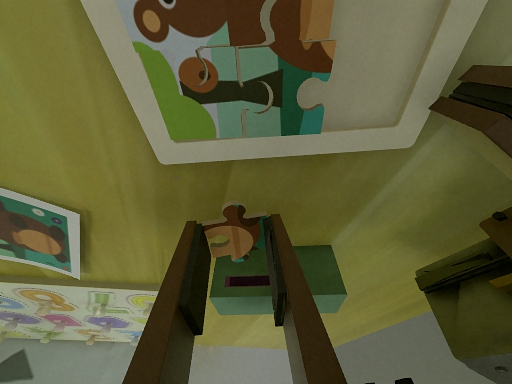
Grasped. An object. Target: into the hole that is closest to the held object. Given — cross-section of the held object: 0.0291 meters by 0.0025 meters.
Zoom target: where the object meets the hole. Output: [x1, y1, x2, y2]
[200, 190, 320, 310]
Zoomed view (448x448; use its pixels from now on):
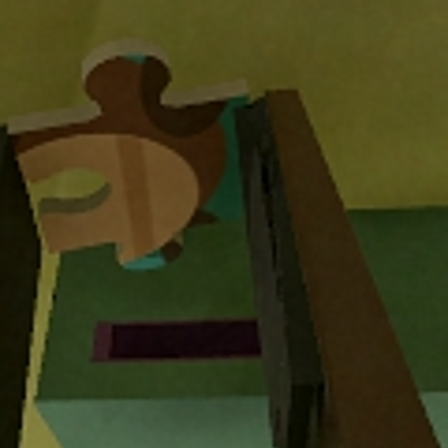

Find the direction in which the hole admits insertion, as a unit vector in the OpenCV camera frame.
[0.08, 0.74, 0.66]

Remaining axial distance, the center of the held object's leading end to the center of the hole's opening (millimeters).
17.0 mm

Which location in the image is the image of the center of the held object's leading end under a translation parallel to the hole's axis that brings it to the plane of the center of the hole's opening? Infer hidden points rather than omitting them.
[164, 310]

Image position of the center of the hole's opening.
[205, 339]

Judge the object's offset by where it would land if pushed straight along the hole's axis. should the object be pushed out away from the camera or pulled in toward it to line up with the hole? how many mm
pulled in toward the camera, 6.8 mm

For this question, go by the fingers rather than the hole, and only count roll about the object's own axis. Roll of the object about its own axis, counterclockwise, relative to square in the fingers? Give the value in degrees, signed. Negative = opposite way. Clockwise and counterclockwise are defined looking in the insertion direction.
6

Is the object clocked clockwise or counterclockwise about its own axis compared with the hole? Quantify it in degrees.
Counterclockwise, 12°

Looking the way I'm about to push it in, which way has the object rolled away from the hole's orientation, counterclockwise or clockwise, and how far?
Counterclockwise, 12°.

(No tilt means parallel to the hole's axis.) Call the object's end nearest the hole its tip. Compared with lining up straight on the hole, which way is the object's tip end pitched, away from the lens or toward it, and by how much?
Away from the lens, 3°

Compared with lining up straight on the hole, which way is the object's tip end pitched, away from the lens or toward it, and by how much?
Away from the lens, 3°

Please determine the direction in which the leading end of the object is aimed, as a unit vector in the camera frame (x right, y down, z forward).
[0.01, 0.72, 0.69]

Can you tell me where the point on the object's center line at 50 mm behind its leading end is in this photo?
[122, 46]

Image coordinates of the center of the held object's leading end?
[151, 261]

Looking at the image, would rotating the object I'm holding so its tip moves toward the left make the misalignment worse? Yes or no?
Yes

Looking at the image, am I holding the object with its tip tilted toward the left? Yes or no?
Yes
